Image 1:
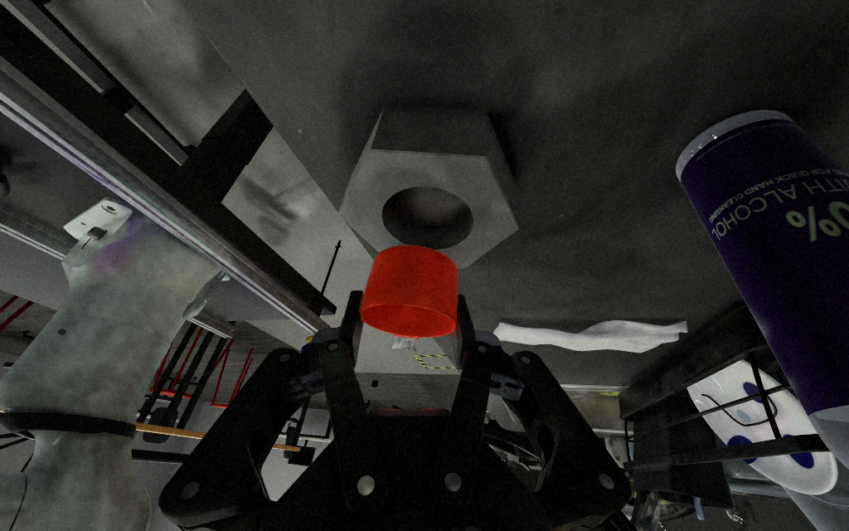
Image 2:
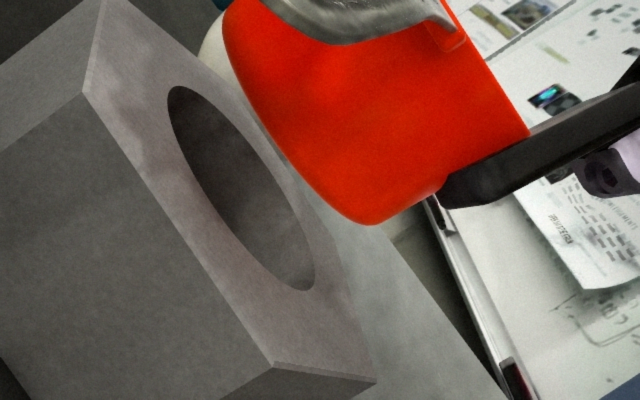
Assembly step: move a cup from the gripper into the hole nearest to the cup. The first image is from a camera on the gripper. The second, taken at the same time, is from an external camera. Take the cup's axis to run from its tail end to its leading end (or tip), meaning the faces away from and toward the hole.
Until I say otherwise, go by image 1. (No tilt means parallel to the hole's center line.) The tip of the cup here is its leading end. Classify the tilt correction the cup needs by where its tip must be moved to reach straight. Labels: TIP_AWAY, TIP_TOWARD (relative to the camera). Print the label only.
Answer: TIP_AWAY
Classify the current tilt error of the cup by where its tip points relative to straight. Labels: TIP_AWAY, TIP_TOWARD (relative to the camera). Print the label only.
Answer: TIP_TOWARD
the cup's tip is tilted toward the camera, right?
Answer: yes
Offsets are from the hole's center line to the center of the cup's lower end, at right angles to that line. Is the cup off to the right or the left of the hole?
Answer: It's off to the left.
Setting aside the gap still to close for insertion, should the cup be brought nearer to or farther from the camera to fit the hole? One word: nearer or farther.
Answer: nearer
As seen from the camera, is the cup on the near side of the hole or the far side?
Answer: far
